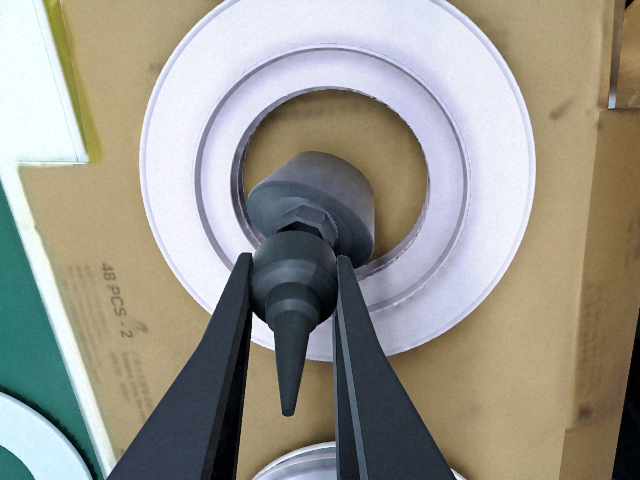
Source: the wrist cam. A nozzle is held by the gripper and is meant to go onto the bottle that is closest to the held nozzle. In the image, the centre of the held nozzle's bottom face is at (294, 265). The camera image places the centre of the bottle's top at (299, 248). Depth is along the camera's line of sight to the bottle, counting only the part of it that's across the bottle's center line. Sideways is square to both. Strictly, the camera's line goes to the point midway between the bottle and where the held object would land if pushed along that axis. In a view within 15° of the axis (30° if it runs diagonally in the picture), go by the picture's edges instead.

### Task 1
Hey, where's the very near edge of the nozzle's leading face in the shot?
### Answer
(312, 233)
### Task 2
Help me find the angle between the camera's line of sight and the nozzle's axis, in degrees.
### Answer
36°
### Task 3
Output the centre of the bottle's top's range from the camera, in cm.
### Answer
13.7 cm
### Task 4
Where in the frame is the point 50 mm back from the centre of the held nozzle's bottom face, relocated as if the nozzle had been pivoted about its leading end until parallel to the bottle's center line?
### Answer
(250, 361)
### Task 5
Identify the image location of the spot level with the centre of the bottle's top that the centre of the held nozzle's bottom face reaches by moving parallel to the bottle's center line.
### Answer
(297, 260)
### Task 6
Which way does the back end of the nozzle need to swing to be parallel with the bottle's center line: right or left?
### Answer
Left
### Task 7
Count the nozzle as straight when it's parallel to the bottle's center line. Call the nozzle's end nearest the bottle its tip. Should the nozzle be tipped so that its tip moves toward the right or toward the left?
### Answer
Its tip should move toward the right.
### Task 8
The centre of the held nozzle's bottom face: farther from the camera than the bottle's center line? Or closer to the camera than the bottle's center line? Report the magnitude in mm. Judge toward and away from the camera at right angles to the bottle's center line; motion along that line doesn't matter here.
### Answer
Farther, 4.3 mm
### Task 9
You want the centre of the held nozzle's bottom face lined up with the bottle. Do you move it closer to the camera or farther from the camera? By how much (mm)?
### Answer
Closer, 4.3 mm
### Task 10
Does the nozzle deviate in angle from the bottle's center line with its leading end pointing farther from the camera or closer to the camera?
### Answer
Closer
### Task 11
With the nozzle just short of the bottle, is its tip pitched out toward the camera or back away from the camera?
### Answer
Out toward the camera
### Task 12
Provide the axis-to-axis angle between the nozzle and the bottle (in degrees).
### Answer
16°
